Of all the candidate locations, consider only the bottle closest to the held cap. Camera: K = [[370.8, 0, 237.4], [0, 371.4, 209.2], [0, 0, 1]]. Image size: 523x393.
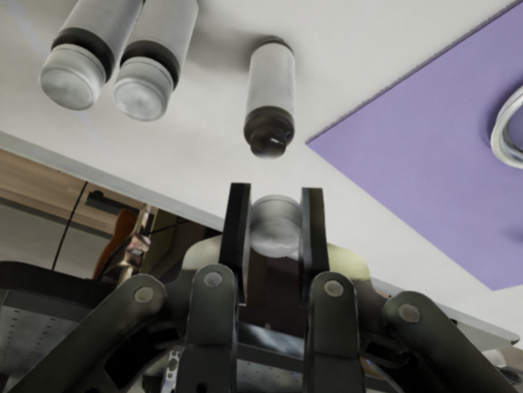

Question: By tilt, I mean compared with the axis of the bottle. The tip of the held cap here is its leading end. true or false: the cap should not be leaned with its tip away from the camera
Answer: true
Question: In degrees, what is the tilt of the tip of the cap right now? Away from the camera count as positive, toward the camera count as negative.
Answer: +15.5°
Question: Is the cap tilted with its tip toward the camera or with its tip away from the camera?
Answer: It's tilted 15.5° with its tip away from the camera.
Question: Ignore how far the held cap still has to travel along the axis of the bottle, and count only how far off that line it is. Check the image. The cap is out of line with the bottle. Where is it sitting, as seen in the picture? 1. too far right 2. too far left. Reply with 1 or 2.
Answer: 1
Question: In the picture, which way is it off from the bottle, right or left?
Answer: right
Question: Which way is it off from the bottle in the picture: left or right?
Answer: Right
